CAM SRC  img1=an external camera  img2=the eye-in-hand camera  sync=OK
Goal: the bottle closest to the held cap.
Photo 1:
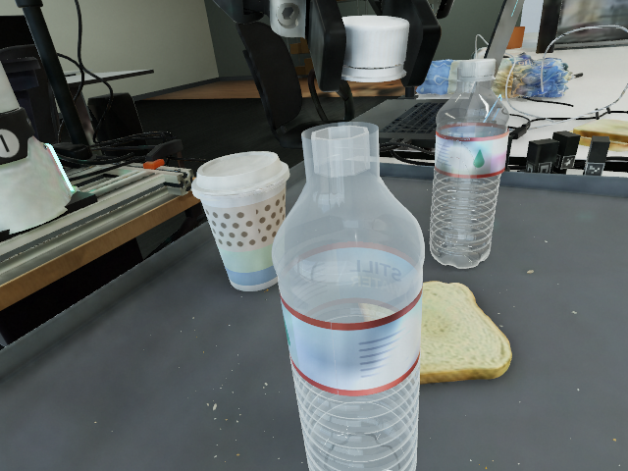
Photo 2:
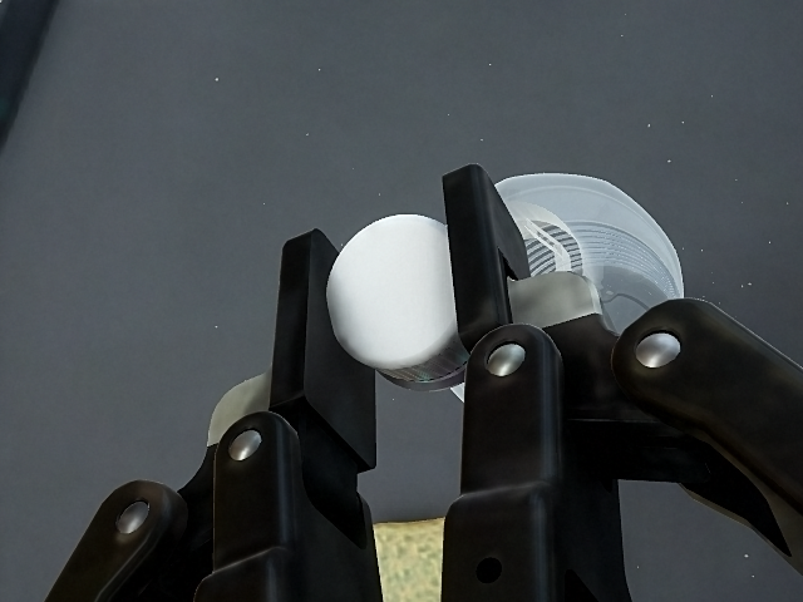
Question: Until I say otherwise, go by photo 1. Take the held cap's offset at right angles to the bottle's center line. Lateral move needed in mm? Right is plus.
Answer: -10.5 mm
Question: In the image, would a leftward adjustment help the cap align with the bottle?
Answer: Yes
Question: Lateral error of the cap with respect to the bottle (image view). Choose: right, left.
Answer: Right
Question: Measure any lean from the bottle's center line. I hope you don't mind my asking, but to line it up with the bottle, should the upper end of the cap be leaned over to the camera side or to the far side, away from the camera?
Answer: Far side
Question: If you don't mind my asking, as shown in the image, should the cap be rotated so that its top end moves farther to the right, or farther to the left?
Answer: Its top end should move 5° farther to the left.
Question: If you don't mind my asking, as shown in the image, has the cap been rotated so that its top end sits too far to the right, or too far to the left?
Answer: Its top end sits 5° too far to the right.
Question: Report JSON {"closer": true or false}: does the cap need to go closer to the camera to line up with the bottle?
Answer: {"closer": true}
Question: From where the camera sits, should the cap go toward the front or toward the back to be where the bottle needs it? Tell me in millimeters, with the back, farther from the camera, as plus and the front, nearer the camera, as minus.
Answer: -9.0 mm
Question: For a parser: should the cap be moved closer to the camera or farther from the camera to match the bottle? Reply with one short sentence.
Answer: It should be moved closer to the camera.
